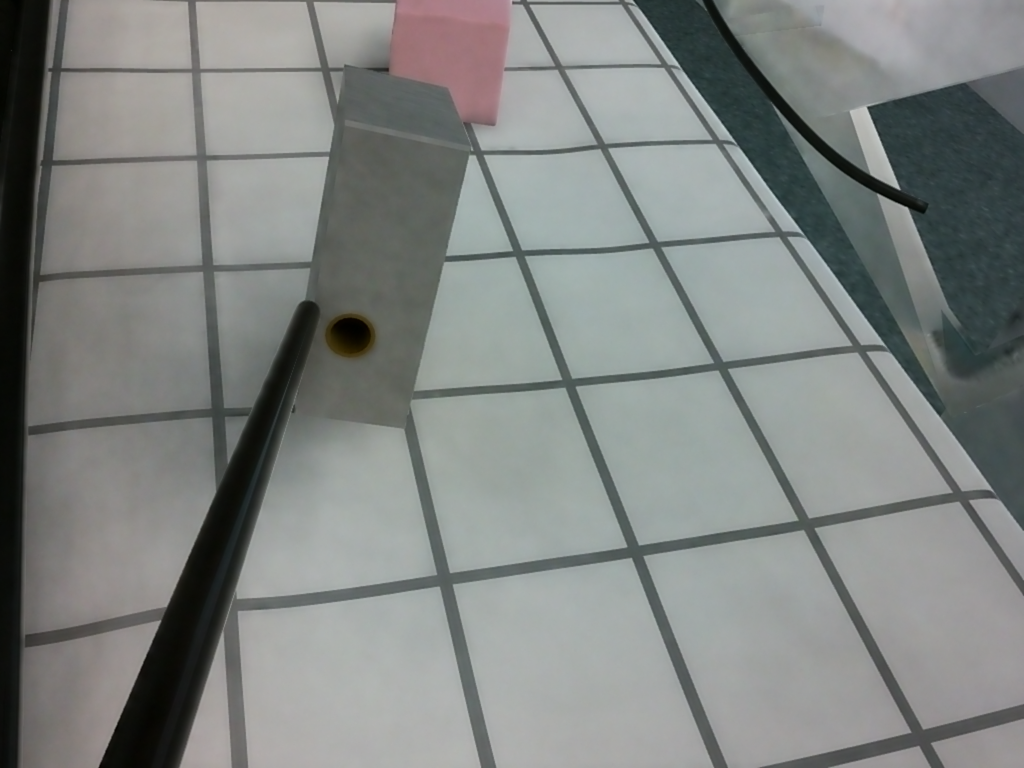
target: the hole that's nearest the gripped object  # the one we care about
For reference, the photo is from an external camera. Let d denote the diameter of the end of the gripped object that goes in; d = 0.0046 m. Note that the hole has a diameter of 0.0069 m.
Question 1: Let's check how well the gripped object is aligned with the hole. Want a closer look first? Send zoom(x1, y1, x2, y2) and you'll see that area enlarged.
zoom(190, 200, 440, 450)
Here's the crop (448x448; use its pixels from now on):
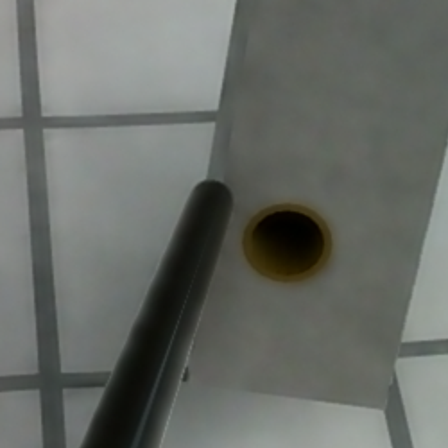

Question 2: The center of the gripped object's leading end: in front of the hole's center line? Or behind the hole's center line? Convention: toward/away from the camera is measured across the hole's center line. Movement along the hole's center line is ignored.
in front

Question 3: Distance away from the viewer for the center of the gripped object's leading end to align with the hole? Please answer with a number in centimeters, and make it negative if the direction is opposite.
0.74

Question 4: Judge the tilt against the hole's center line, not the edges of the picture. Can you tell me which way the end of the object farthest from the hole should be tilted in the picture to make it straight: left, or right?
Right

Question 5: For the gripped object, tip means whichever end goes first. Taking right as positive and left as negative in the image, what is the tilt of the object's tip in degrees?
6.9°
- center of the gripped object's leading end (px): (213, 196)
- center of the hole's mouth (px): (287, 243)
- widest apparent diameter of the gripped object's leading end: 47 px
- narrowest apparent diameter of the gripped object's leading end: 41 px
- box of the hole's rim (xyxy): [250, 210, 324, 275]
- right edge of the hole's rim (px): (324, 244)
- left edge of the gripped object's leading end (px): (190, 194)
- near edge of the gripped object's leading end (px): (213, 175)
